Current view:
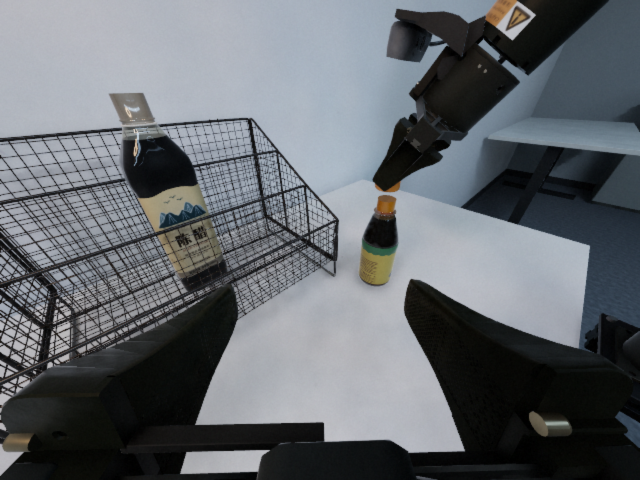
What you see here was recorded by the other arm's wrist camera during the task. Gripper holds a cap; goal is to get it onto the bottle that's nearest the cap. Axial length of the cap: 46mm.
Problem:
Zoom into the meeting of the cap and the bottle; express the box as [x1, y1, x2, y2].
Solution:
[340, 140, 440, 240]
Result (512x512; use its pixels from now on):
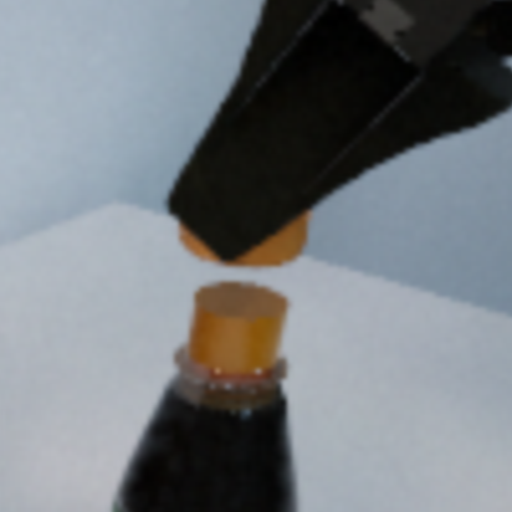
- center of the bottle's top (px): [241, 300]
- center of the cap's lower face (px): [240, 242]
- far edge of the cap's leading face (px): [244, 218]
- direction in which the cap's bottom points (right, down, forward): [0.00, 0.79, 0.61]
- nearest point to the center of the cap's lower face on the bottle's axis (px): [253, 228]
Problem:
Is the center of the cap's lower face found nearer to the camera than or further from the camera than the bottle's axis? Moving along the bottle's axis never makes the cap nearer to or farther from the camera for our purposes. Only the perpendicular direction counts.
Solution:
nearer
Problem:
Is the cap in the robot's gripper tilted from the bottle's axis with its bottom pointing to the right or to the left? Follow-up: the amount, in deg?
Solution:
2 degrees left
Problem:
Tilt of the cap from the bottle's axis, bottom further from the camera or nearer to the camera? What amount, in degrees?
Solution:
3 degrees further
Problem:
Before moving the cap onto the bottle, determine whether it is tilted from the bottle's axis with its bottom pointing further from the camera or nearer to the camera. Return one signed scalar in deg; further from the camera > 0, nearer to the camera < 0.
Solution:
3
